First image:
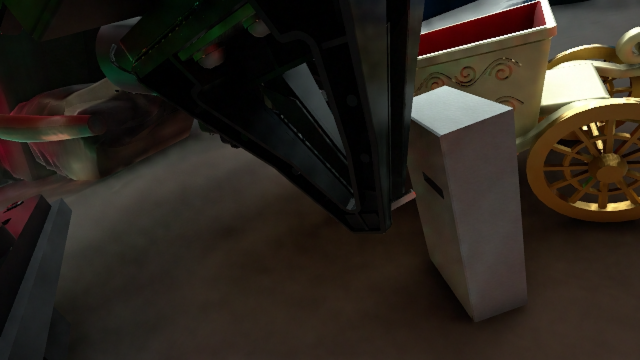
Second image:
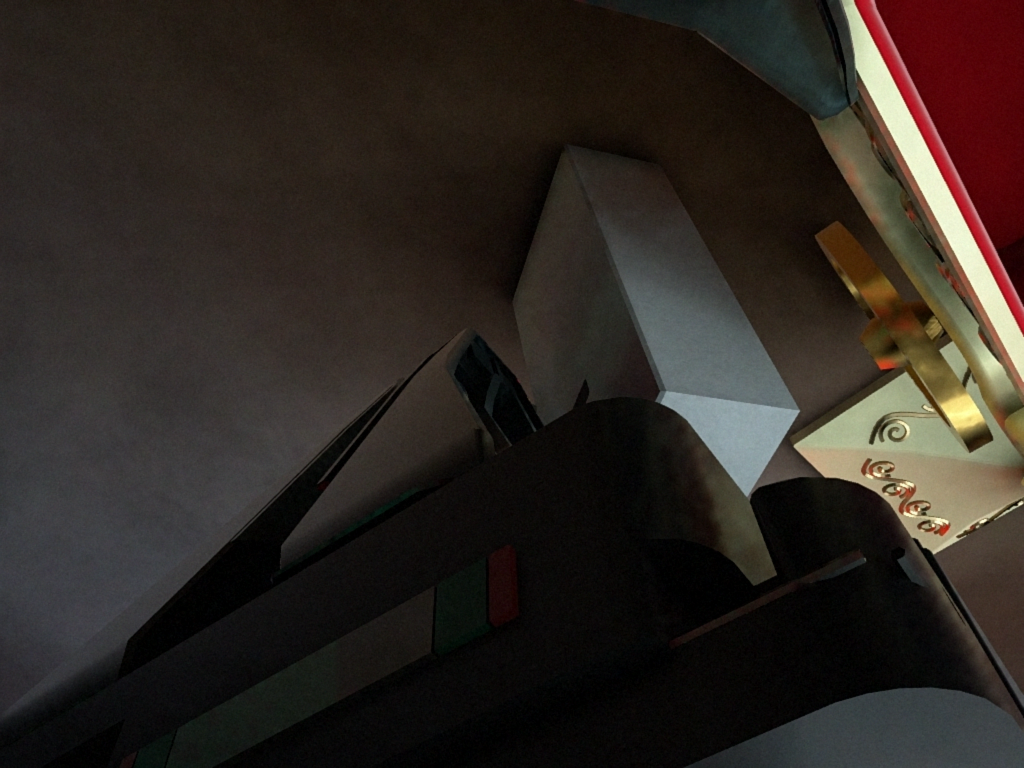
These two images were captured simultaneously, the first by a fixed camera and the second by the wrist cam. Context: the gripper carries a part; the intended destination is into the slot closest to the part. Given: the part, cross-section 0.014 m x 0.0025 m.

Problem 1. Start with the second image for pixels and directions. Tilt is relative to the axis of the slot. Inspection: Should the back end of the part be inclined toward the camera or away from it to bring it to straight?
The back end should be inclined 8° toward the camera.

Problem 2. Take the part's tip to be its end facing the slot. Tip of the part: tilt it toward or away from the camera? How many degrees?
Away, 8°

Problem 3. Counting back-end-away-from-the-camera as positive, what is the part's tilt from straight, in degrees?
8 degrees

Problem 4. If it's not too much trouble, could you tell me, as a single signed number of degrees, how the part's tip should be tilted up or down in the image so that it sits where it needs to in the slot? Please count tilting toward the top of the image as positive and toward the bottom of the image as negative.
+11°
